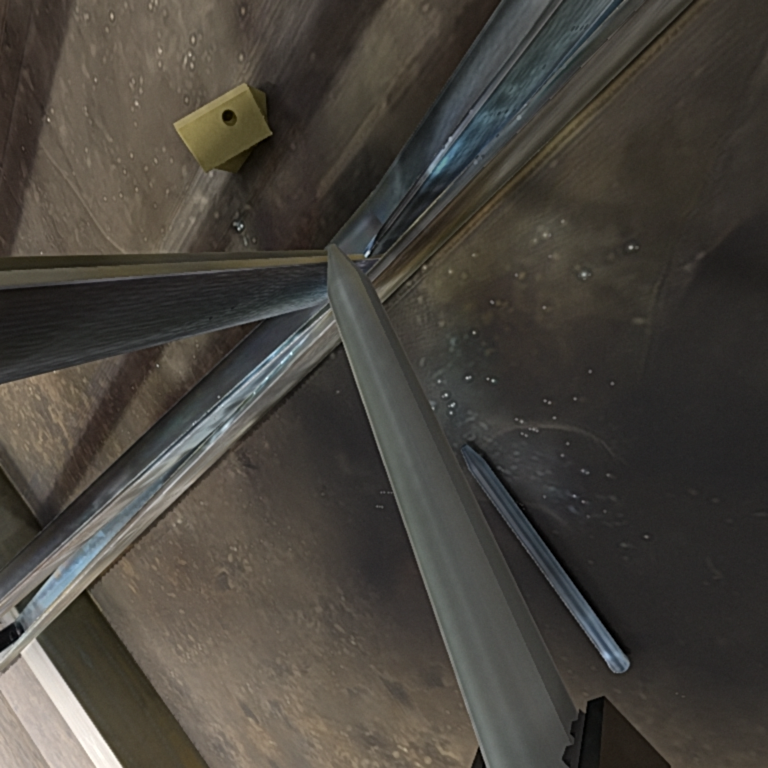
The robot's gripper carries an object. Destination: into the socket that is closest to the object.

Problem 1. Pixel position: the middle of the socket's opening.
x=229, y=117
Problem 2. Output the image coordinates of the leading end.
x=332, y=247
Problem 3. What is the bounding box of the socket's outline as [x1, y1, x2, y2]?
[221, 109, 236, 126]
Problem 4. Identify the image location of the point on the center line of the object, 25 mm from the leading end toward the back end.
x=345, y=278
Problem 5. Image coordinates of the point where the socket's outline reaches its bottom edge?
x=231, y=126
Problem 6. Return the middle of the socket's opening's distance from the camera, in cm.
39.3 cm
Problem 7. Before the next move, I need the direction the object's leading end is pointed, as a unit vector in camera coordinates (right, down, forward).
[-0.29, -0.72, 0.64]
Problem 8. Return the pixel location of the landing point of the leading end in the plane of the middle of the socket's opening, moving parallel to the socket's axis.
x=229, y=118
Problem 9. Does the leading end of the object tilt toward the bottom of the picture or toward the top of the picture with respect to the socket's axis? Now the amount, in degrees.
1.1° up
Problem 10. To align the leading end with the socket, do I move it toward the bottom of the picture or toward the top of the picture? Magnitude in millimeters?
0.3 mm up
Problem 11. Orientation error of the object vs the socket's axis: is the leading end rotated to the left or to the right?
Right
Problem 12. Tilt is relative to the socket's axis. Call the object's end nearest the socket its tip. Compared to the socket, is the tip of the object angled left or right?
Right.
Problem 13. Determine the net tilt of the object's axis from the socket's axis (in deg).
9.4
